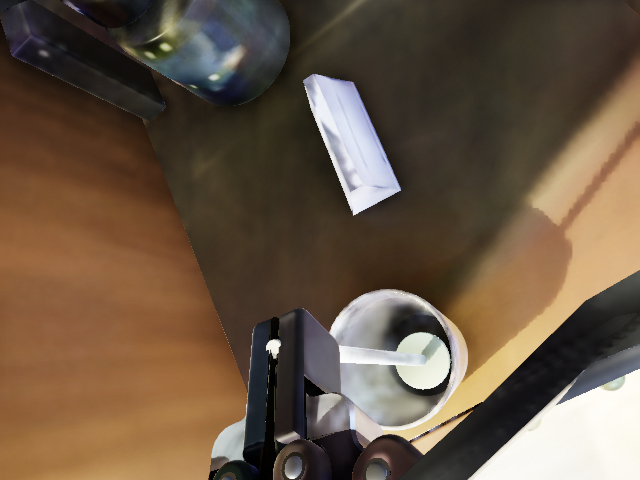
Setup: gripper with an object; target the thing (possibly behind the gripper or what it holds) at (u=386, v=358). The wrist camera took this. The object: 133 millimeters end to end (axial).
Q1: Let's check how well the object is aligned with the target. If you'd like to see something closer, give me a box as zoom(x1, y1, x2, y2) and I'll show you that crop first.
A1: zoom(290, 150, 620, 480)
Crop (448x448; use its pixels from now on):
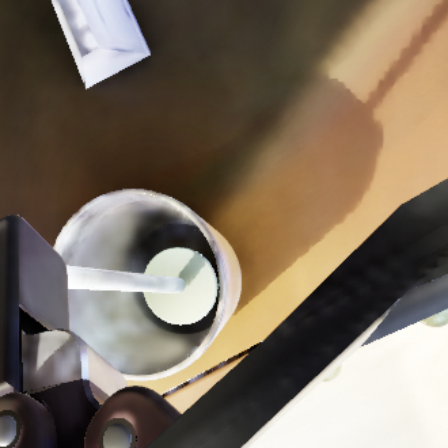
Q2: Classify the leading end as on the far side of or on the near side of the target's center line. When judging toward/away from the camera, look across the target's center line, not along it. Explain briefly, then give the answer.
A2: Leading end at [180, 285], target at [131, 282]
Gap along the axis ≈ 3.4 mm
Pushed straight in, it lands at [183, 285]
Its miss has a component of 50.8 px to the near side
Scale that way ≈ 2.7 px/mm
Offset = 50.8 / 2.7 = 18.8 mm
=> Near side
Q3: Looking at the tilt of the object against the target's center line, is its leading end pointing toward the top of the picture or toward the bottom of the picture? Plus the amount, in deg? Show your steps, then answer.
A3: Leading end at [180, 285]
50 mm back along its center line: [130, 281]
If it were straight, that would be at [130, 291]
The difference has a component of 10.1 px toward the top of the picture
At about 3.6 px/mm, that's 10.1 / 3.6 = 2.8 mm
Its tail end leans asin(2.8 / 50) = 3° that way, so its leading end points toward the bottom of the picture
=> 3 degrees down
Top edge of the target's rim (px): [119, 194]
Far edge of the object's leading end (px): [144, 289]
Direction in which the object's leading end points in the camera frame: [0.45, 0.21, 0.87]
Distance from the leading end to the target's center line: 19.0 mm
